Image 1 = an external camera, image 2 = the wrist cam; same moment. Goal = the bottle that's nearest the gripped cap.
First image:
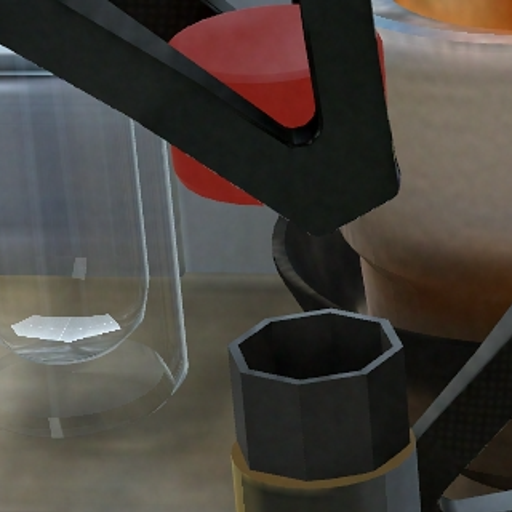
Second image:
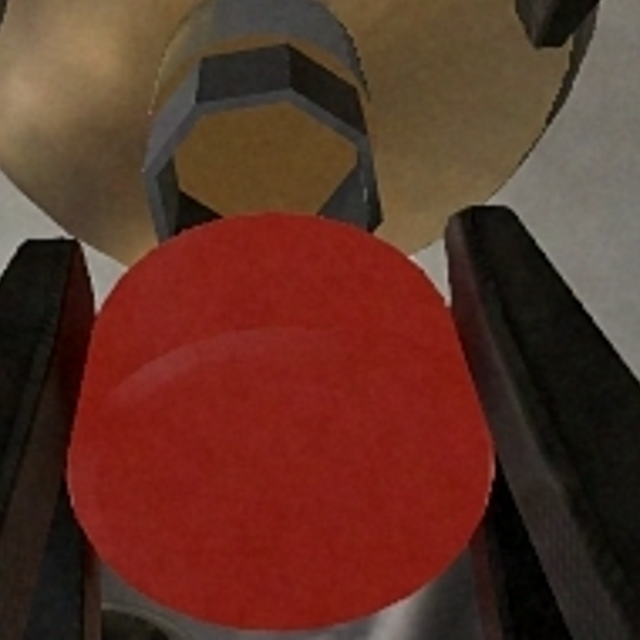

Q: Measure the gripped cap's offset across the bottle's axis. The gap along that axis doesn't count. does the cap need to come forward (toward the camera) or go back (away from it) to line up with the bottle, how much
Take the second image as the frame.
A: forward, 2.5 mm
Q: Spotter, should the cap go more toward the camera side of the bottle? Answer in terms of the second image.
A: Yes
